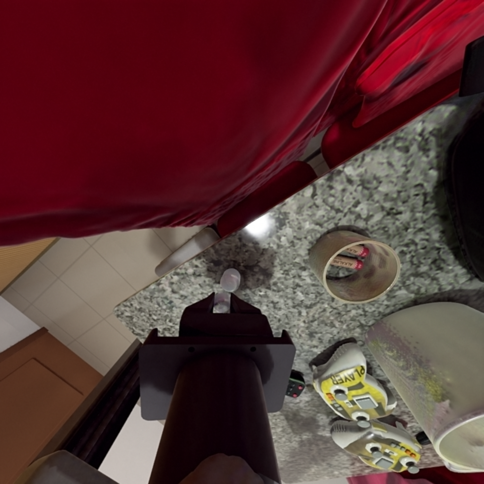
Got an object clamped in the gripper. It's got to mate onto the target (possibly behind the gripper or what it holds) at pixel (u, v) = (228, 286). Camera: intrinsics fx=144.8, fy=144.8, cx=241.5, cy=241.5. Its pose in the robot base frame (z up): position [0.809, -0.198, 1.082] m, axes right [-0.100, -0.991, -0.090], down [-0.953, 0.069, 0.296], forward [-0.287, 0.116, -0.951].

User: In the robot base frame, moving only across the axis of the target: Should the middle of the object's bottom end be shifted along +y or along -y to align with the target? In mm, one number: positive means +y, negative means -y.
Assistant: -8
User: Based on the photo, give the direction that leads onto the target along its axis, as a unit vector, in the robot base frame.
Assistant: [0.00, 0.00, -1.00]
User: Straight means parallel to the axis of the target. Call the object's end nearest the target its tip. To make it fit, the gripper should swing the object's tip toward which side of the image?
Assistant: Right
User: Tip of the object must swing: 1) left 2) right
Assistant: 2
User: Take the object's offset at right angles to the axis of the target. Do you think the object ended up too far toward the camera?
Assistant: No
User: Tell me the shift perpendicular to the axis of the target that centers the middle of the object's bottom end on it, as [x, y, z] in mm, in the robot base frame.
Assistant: [10.4, -8.0, 0.0]
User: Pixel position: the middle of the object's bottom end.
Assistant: (222, 298)
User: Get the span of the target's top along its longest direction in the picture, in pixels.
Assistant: 12
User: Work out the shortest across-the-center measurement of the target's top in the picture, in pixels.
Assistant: 10
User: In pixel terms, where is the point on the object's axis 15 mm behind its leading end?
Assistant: (221, 307)
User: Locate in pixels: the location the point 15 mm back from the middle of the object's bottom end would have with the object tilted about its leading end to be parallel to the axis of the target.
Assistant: (219, 306)
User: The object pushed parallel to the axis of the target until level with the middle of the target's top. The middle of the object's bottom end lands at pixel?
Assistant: (224, 292)
